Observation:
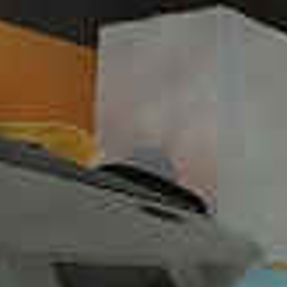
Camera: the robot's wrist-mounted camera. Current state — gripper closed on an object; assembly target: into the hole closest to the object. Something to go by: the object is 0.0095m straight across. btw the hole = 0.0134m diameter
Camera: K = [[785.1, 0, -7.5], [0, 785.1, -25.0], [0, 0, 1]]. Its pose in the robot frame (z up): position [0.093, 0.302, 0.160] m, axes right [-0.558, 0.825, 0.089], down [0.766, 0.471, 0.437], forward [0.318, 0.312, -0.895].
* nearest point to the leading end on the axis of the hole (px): [117, 177]
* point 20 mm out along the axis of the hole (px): [71, 168]
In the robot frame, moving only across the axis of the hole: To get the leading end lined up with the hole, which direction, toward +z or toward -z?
+z
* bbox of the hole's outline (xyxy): [117, 144, 178, 222]
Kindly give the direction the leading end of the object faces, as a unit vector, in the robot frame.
[-0.09, 0.89, -0.45]
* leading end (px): [104, 151]
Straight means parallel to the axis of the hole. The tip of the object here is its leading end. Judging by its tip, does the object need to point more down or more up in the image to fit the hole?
down
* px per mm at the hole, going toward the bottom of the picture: 5.7
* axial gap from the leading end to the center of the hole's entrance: 8 mm
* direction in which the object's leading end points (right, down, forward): [0.74, 0.15, 0.65]
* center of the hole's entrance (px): [146, 182]
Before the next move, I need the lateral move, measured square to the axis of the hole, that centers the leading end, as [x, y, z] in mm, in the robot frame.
[0.6, 2.0, 5.1]
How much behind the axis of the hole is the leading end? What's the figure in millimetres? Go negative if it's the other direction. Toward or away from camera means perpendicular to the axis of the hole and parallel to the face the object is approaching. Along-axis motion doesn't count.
4
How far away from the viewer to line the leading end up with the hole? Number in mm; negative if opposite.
-4
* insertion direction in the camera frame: [0.74, 0.28, 0.61]
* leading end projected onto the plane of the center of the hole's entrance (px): [133, 157]
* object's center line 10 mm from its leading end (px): [65, 151]
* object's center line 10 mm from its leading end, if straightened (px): [65, 142]
